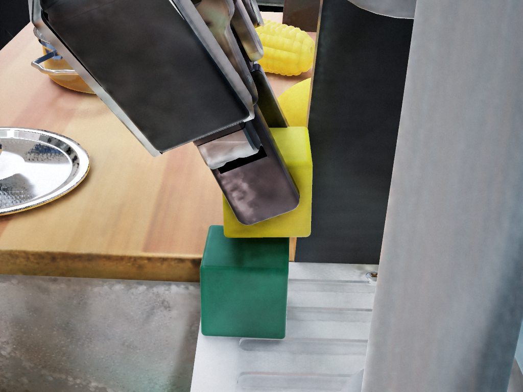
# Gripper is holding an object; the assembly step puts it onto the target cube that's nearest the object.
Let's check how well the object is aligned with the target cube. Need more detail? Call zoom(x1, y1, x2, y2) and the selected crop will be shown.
zoom(130, 90, 350, 310)
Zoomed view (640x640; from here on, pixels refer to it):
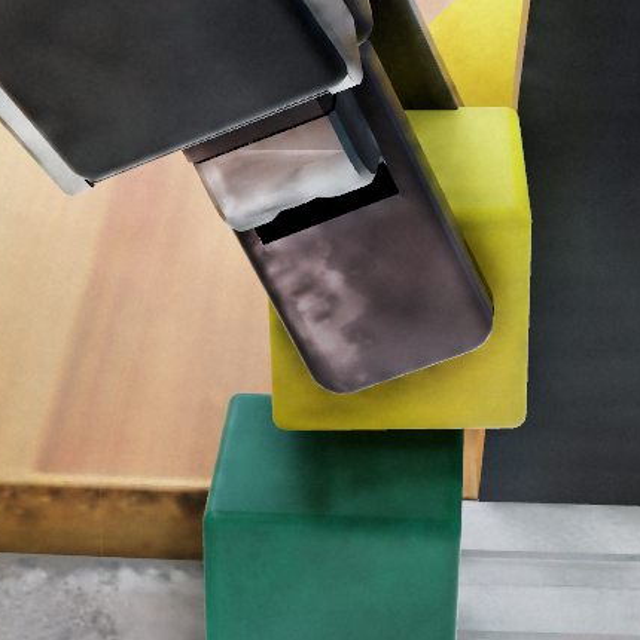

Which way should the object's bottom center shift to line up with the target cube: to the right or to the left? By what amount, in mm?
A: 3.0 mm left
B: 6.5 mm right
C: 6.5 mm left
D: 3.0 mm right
C

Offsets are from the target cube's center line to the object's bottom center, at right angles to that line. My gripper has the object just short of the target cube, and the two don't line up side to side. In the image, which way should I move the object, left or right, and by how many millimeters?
Left, 6.5 mm

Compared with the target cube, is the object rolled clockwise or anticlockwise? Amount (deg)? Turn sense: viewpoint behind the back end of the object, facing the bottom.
anticlockwise, 2°

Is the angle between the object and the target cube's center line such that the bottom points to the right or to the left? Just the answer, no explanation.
right

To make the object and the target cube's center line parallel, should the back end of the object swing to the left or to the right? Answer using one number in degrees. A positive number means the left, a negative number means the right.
-3

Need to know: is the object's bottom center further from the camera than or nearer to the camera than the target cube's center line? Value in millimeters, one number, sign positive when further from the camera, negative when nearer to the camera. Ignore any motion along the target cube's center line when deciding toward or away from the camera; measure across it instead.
11.9

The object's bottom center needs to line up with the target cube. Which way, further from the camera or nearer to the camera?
nearer

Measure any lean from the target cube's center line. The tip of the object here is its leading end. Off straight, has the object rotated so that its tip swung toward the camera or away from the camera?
Away from the camera

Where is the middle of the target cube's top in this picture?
(340, 452)

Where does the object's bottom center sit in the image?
(398, 369)

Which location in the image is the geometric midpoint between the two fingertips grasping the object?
(406, 289)

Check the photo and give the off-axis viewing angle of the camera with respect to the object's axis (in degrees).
58°

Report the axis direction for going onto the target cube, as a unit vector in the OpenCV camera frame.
[-0.04, 0.88, 0.47]

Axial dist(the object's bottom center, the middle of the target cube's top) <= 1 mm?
no

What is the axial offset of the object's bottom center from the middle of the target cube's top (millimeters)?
5.0 mm

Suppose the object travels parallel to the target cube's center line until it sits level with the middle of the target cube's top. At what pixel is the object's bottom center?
(396, 404)
